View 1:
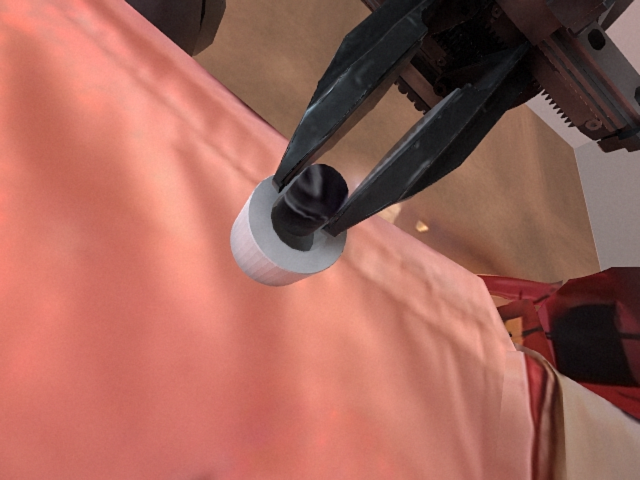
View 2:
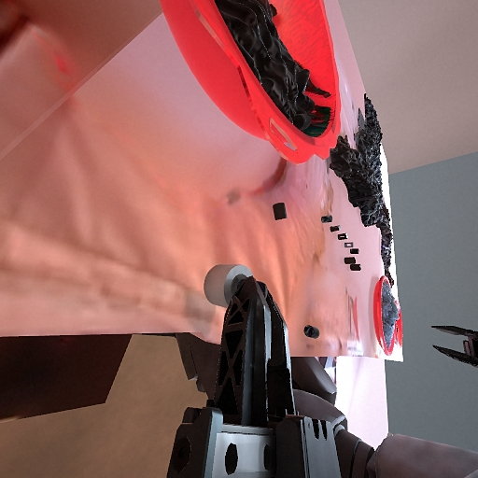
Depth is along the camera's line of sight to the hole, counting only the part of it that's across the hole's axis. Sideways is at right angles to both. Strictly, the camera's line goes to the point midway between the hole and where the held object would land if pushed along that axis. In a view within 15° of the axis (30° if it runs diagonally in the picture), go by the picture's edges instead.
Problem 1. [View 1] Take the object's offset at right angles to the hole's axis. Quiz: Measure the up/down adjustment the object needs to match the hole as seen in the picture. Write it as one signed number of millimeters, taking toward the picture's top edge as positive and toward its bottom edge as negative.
-2.2 mm
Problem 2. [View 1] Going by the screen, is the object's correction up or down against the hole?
The correction is down on the screen.
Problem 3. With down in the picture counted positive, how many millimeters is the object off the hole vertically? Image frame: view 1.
-2.2 mm
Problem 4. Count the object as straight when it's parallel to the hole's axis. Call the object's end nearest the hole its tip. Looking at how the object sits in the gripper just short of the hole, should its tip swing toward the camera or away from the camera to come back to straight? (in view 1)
Its tip should swing 3° away from the camera.
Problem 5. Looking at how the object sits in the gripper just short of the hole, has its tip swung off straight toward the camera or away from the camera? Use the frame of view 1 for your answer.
Its tip has swung 3° toward the camera.
